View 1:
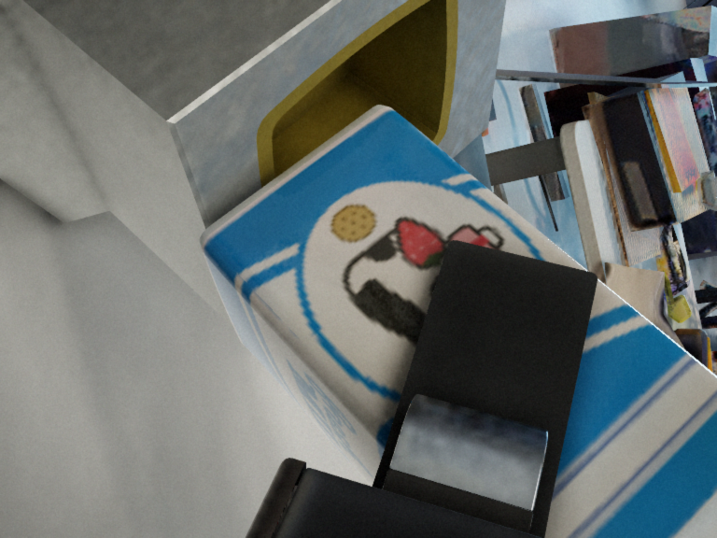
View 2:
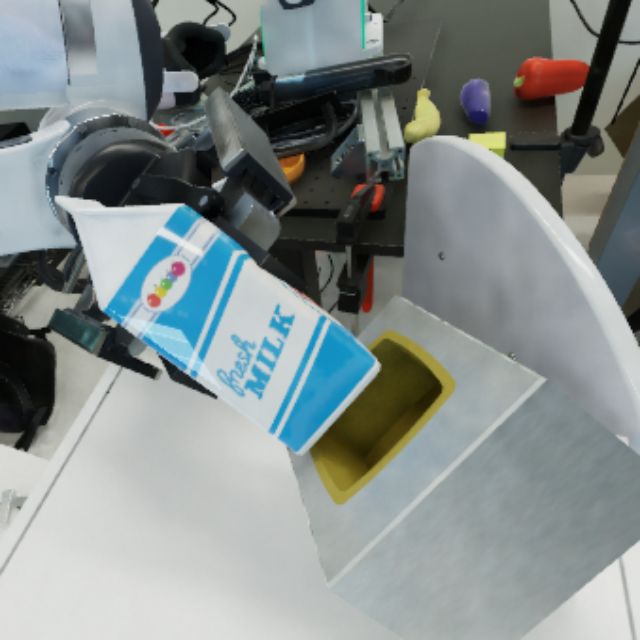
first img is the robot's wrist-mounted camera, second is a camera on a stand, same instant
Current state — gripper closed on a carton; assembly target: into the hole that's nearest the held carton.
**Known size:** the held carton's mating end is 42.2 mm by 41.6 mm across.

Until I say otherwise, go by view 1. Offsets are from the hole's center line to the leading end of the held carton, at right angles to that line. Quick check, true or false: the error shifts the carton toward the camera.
True

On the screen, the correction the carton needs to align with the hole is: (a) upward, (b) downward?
(a) upward

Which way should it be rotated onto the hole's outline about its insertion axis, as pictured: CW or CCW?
CW

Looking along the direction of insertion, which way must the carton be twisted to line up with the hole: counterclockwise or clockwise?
clockwise

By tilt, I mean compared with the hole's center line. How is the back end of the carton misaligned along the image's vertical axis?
Tilted down

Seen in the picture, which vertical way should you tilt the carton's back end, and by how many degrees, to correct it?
Up, 4°

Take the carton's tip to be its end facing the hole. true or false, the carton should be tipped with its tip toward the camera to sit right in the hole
true

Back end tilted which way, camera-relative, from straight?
Toward the camera.

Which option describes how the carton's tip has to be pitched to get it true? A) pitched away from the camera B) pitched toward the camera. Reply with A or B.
B
